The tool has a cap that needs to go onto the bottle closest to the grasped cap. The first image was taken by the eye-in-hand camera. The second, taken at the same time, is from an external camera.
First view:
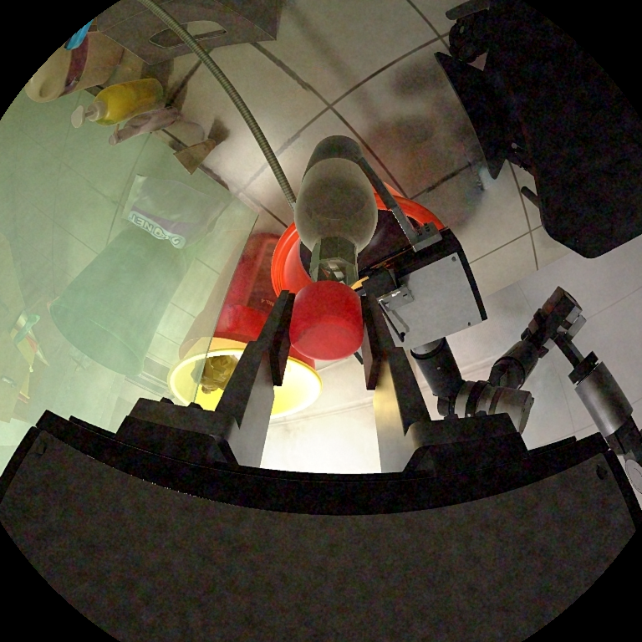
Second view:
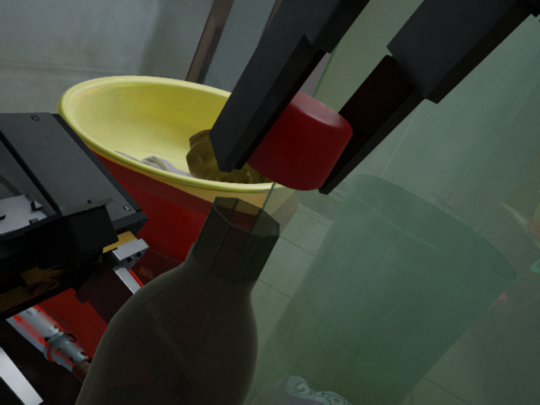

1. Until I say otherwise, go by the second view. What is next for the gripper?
Tilt the cap's back end 2° left and 3° away from the camera, pivoting on its leading end. Move the cap 1.9 mm left and 1.9 mm towards the camera. Then push it straight on.
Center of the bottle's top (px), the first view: (333, 276)
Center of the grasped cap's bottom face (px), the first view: (327, 304)
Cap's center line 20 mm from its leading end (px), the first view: (326, 337)
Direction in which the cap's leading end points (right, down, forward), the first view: [0.05, -0.73, 0.68]
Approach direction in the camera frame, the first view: [0.05, -0.78, 0.63]
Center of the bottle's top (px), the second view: (247, 215)
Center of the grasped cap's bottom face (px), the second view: (277, 166)
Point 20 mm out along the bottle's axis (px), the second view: (272, 163)
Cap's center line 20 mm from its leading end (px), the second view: (306, 112)
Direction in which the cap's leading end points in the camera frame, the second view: [-0.44, 0.80, 0.40]
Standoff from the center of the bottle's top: 19.5 mm
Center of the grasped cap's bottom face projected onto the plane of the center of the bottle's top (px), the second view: (253, 216)
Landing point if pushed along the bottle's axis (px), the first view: (328, 276)
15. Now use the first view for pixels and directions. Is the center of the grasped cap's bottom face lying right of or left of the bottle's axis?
Left
